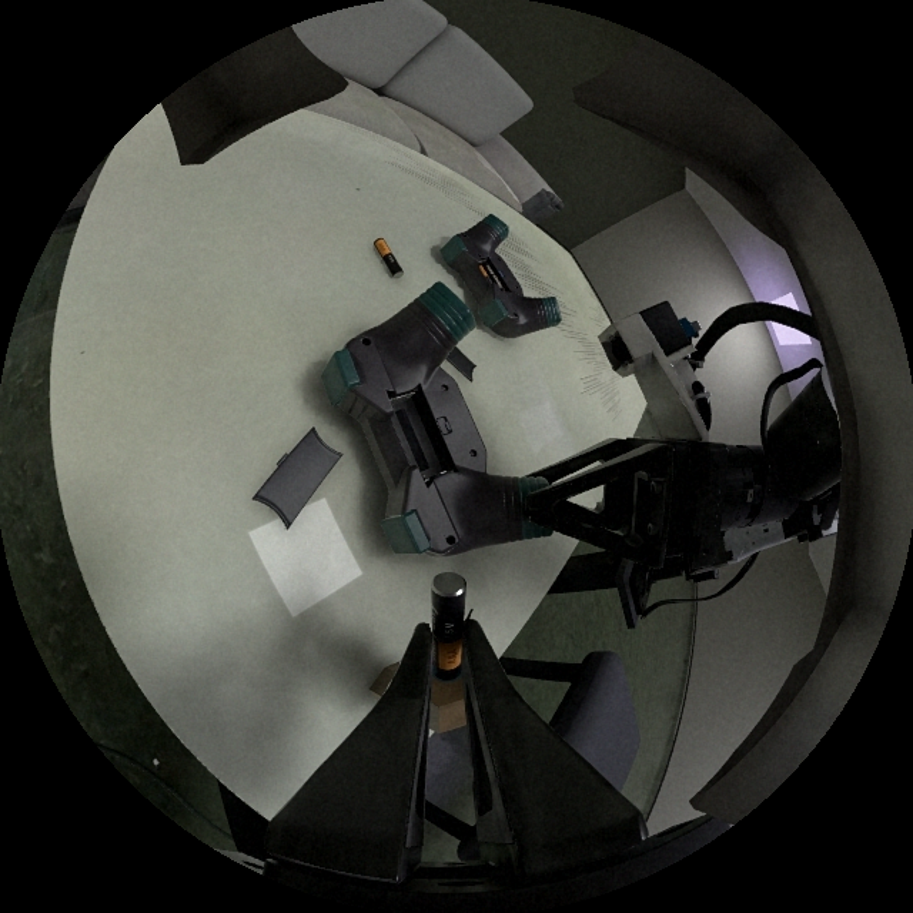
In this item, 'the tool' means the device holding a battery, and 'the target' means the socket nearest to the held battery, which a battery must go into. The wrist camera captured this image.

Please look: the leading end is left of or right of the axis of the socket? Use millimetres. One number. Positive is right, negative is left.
0

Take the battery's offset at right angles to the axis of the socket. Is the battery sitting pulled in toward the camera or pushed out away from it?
Pushed out away from the camera, 2 mm.

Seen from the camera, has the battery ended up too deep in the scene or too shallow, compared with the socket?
Too deep
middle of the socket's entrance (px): (446, 668)
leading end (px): (446, 663)
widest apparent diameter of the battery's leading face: 27 px
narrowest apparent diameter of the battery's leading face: 21 px
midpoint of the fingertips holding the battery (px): (447, 632)
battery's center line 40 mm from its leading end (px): (448, 592)
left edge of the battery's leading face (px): (433, 662)
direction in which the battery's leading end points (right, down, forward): [-0.03, 0.93, 0.37]
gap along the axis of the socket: 1 mm
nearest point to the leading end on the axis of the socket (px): (447, 666)
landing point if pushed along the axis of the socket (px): (446, 665)
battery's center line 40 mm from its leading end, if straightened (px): (449, 592)
